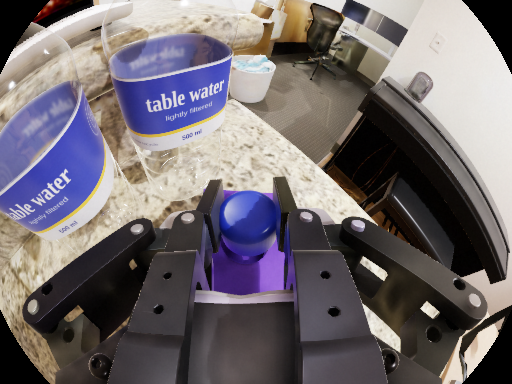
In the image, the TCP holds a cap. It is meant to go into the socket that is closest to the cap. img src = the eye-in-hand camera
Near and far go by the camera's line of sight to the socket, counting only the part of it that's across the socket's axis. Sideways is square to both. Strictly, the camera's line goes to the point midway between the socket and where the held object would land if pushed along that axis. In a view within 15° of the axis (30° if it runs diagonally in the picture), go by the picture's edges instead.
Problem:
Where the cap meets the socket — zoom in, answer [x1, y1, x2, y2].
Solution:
[170, 190, 280, 300]
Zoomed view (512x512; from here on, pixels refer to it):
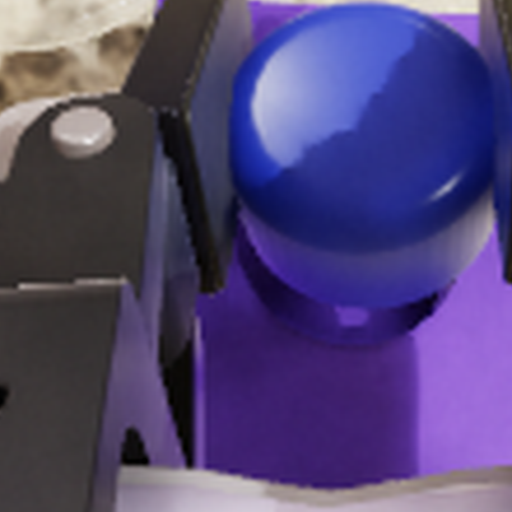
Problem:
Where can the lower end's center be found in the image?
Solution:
(369, 188)
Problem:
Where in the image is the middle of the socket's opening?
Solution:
(351, 230)
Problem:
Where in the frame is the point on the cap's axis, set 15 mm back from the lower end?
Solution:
(362, 125)
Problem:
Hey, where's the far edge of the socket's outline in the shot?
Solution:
(399, 135)
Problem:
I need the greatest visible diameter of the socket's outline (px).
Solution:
233
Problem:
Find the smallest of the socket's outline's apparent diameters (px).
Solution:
219
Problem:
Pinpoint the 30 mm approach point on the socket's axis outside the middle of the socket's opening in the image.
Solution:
(389, 156)
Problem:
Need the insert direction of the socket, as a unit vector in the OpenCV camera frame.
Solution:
[-0.19, 0.49, 0.85]
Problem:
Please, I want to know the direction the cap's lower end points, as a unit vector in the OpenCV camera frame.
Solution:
[0.02, 0.62, 0.79]
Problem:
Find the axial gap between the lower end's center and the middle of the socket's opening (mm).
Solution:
19
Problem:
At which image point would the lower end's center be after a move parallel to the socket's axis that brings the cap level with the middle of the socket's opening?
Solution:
(347, 230)
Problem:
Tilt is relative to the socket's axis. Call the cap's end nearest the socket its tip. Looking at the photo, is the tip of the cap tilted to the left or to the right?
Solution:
To the right.
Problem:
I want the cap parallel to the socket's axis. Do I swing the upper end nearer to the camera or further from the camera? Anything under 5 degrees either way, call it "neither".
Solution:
neither
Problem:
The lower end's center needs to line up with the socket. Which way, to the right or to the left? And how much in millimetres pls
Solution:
0 mm
